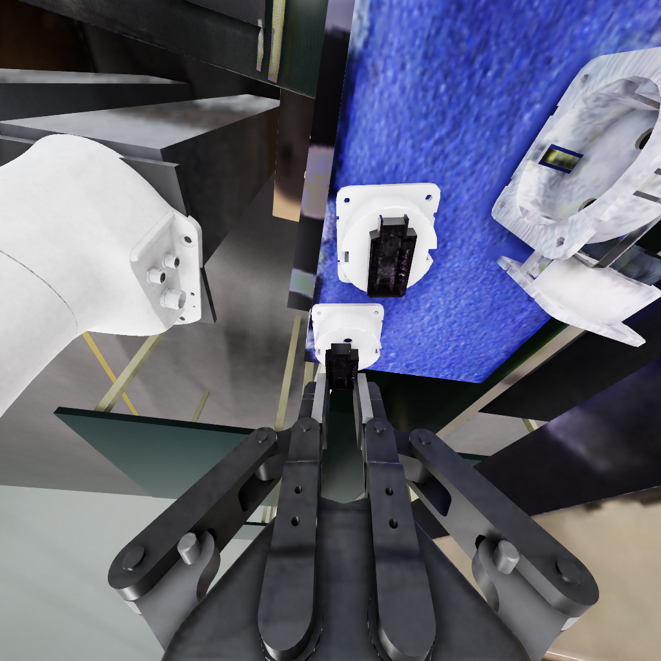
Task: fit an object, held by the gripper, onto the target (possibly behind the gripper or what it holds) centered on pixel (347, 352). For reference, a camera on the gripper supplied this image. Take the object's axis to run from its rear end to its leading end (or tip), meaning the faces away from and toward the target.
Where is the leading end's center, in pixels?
[341, 362]
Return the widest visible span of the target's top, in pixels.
67
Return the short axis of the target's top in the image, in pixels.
44
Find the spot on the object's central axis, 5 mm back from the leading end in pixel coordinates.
[341, 370]
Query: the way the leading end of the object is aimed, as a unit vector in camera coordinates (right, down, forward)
[0.03, -0.71, 0.71]
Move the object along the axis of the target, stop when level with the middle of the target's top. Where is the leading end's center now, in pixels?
[341, 347]
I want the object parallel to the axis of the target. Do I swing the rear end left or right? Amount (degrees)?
0°
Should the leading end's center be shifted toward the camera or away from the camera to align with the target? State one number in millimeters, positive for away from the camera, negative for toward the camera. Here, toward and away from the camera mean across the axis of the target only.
4.8
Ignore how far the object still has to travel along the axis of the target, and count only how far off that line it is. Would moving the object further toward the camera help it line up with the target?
No
